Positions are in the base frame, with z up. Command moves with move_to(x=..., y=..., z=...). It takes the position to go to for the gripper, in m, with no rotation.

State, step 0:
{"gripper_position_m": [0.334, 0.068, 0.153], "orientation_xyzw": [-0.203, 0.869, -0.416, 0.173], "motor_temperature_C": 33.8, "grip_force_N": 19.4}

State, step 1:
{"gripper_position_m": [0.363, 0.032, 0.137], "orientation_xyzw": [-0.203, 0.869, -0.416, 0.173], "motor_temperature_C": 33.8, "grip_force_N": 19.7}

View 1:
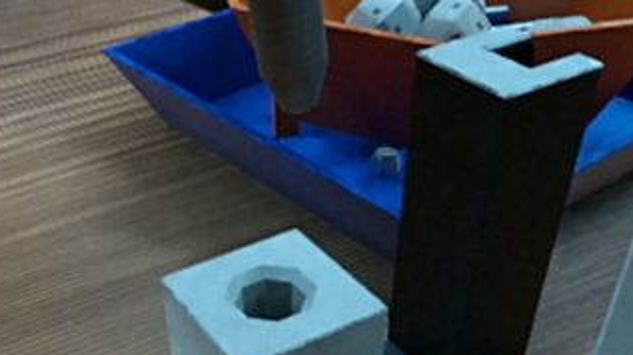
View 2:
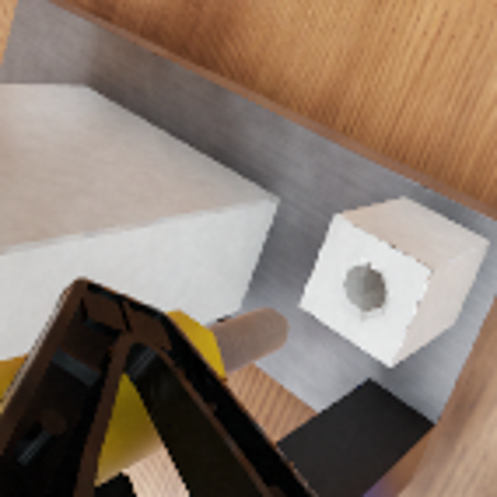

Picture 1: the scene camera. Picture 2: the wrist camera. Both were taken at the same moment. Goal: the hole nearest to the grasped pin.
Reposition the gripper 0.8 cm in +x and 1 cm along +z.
move_to(x=0.371, y=0.032, z=0.147)
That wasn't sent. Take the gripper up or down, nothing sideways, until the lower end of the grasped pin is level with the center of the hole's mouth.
move_to(x=0.363, y=0.032, z=0.109)
